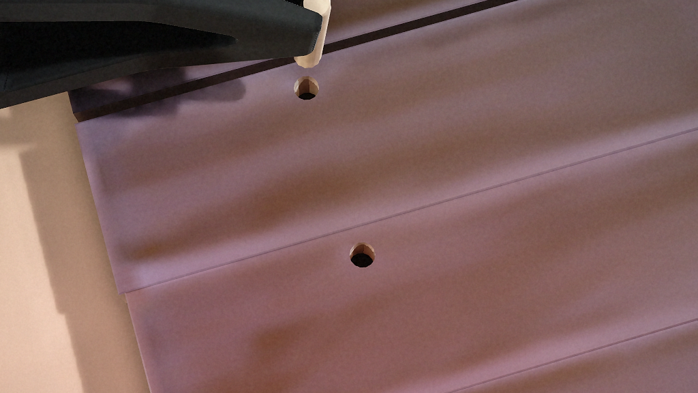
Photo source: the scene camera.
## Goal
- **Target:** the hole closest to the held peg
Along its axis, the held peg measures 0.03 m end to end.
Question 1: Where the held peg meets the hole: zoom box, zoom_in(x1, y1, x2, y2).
zoom_in(270, 10, 370, 110)
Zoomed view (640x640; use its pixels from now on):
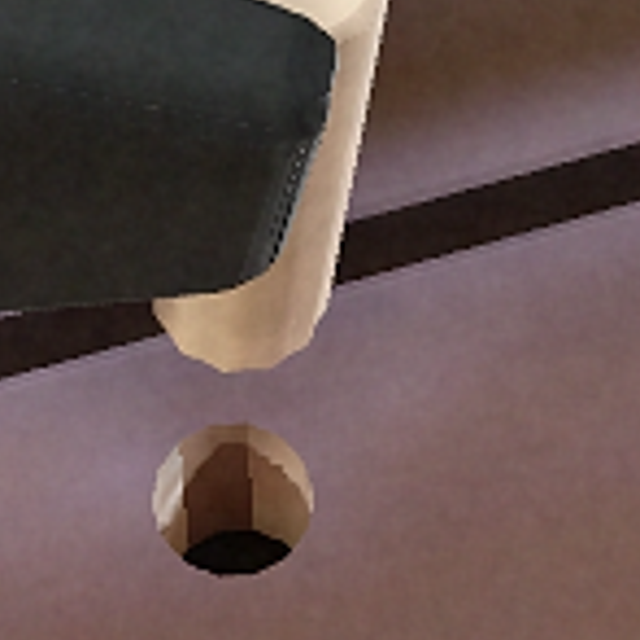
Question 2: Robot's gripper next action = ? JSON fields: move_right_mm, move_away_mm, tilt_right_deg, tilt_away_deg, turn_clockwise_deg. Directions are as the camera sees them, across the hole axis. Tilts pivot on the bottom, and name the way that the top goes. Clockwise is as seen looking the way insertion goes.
{"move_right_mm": -0.6, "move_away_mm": 0.0, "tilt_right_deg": -4, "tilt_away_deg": 0, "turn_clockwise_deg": 0}
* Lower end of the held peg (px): [238, 294]
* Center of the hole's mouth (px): [233, 499]
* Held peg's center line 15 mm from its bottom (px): [264, 134]
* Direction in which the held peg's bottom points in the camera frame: [-0.08, 0.23, 0.97]
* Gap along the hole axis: 21.9 mm
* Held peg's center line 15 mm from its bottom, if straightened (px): [228, 137]
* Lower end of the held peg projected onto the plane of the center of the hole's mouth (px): [249, 498]
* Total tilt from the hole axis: 4 deg
